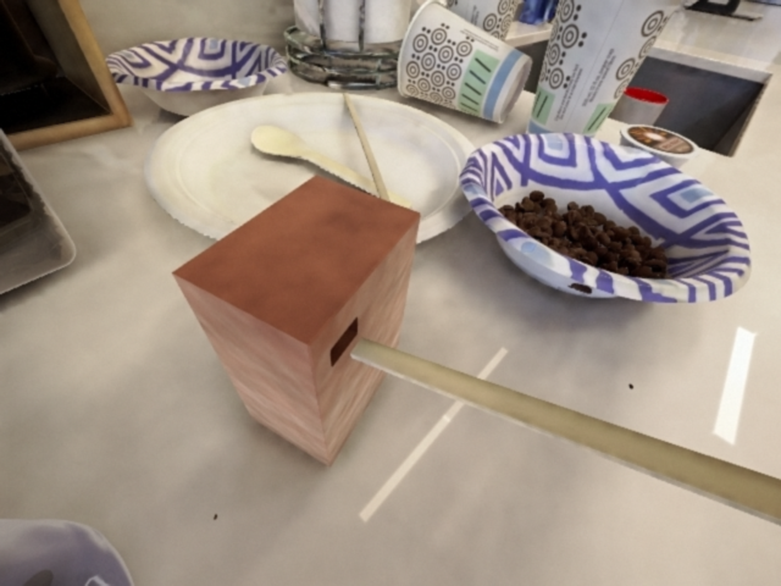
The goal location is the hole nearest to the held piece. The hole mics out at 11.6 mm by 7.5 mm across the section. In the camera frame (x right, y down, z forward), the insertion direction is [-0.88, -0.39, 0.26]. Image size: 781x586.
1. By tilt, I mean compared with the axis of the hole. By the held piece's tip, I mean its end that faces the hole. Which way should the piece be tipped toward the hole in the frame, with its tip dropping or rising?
rising
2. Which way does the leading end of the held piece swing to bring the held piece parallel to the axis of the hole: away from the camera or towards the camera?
Towards
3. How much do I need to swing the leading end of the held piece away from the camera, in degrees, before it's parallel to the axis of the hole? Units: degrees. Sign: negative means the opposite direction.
-19
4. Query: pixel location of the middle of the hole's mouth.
[344, 341]
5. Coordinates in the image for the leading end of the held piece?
[356, 347]
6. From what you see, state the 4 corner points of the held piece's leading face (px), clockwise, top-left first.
[361, 336], [364, 341], [352, 358], [349, 354]
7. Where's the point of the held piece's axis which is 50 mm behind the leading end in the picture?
[604, 425]
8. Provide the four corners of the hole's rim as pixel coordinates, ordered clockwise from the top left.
[357, 315], [357, 333], [331, 368], [329, 350]
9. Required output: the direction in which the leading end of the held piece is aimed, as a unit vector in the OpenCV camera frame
[-0.83, -0.16, 0.53]
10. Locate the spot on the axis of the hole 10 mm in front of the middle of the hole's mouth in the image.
[381, 360]
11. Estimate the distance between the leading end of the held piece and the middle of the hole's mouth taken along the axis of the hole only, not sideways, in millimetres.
3.2 mm
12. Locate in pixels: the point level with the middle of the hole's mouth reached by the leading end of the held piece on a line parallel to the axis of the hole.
[345, 341]
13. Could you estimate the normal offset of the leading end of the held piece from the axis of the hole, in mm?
0.6 mm
